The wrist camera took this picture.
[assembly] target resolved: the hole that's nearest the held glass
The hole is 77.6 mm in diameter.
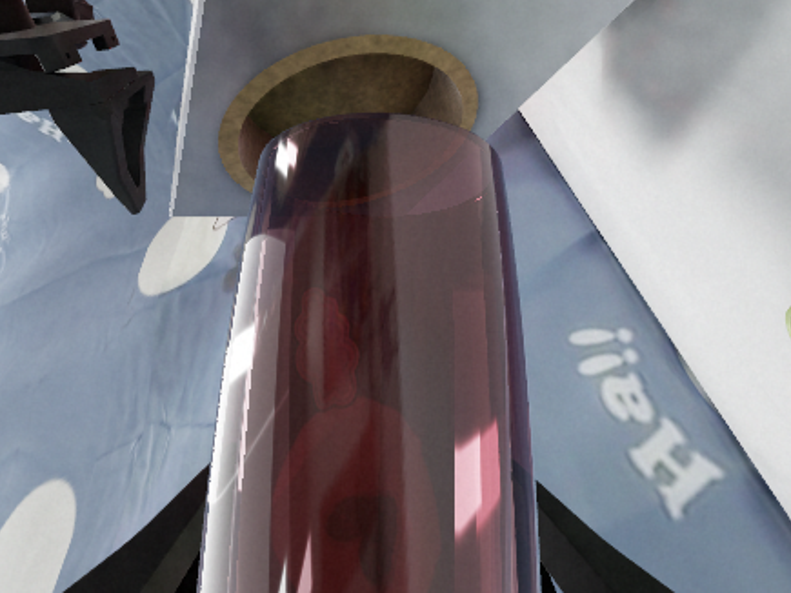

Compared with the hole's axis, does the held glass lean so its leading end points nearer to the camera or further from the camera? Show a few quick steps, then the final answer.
If it were straight, the held glass would be seen about 60° from end-on
It's seen about 65° from end-on
Its back end leans 65 - 60 = 5° further from the camera, so its leading end points nearer to the camera
=> Nearer
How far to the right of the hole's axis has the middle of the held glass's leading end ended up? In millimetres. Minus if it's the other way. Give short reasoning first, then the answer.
Leading end at (380, 180), hole at (357, 145)
Gap along the axis ≈ 15.8 mm
Pushed straight in, it lands at (369, 143)
Its miss has a component of 11.7 px to the right
Scale that way ≈ 2.83 px/mm
Offset = 11.7 / 2.83 = 4.1 mm
=> +4.1
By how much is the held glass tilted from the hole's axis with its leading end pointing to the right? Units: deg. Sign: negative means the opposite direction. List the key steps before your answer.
Leading end at (380, 180)
50 mm back along its center line: (375, 357)
If it were straight, that would be at (431, 349)
The difference has a component of 56.5 px to the left
At about 3.97 px/mm, that's 56.5 / 3.97 = 14.2 mm
Its back end leans asin(14.2 / 50) = 16° that way, so its leading end points to the right
=> +16
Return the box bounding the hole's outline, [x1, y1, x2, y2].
[238, 53, 462, 201]
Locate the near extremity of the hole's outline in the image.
(330, 59)
